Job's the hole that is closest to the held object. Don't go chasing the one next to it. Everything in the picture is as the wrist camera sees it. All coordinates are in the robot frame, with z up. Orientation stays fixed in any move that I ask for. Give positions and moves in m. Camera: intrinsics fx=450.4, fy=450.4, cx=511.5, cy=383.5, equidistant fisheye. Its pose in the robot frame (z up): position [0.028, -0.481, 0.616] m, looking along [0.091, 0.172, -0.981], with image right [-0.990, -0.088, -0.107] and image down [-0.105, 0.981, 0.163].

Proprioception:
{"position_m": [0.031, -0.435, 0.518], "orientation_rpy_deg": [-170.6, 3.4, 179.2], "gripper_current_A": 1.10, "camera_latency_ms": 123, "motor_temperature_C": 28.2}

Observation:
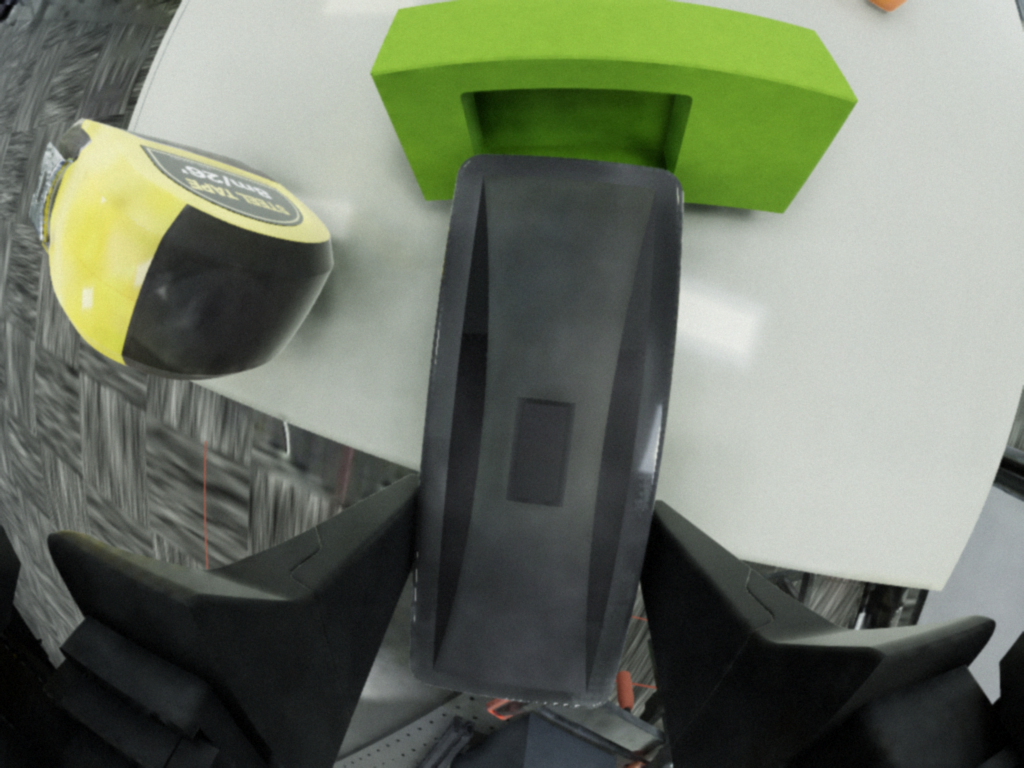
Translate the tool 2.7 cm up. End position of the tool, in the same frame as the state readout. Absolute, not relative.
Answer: [0.031, -0.435, 0.545]
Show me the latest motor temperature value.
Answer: 28.2 C
